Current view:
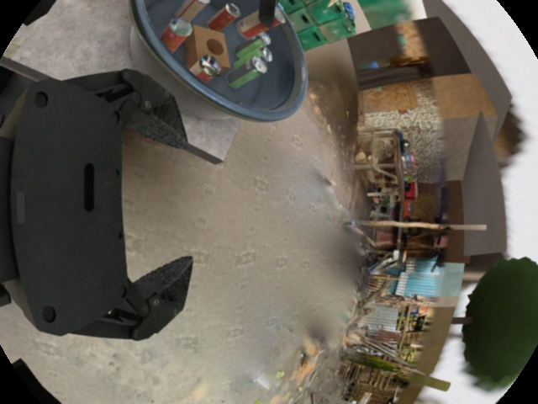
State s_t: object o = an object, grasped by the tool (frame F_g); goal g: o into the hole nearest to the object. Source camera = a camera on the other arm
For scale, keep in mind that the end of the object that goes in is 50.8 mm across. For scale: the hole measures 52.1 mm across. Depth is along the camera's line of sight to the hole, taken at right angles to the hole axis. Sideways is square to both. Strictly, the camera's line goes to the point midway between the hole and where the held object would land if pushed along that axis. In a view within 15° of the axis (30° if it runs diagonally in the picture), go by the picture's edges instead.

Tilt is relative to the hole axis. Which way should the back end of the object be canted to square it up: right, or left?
It should be canted left.
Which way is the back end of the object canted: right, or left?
It's canted right.
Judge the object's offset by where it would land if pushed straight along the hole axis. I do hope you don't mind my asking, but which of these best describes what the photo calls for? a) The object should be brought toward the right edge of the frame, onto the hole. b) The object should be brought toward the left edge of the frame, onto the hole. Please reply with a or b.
b
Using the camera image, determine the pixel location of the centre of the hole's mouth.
(215, 46)
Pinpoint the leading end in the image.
(244, 30)
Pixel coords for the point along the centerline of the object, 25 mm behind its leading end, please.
(253, 25)
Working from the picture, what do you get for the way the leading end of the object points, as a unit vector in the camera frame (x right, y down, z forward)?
[-0.82, 0.03, 0.57]
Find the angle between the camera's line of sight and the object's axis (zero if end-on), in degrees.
63°
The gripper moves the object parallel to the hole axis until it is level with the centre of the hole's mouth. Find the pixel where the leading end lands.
(218, 49)
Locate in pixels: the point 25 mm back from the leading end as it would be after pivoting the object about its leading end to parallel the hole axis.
(252, 24)
